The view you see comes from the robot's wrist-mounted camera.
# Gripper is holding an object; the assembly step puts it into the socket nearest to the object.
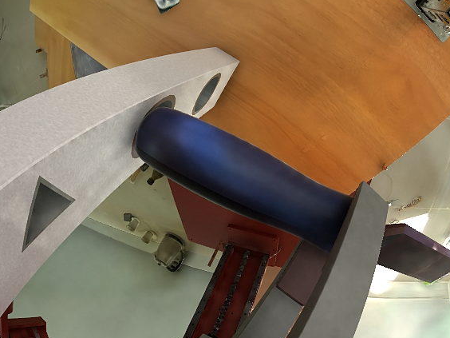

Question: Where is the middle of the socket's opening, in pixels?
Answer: (153,127)
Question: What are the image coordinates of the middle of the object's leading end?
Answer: (142,127)
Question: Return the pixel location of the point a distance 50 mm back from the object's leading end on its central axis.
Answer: (234,173)
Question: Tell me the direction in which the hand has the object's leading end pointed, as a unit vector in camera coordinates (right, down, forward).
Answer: [-0.89, -0.44, -0.11]
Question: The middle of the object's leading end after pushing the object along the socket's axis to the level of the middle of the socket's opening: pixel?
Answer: (140,125)
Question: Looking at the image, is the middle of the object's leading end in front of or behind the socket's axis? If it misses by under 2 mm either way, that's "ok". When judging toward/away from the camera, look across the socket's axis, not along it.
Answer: In front
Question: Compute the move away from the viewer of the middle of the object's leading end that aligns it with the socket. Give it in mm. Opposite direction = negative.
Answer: 18.2
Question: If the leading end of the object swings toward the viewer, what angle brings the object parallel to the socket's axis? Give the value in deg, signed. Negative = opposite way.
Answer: 0
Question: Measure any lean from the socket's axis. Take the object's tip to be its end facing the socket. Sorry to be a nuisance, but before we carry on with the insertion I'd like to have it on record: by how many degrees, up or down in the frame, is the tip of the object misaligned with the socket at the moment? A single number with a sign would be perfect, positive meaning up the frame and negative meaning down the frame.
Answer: -7°
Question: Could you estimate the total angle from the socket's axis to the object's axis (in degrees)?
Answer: 7 degrees
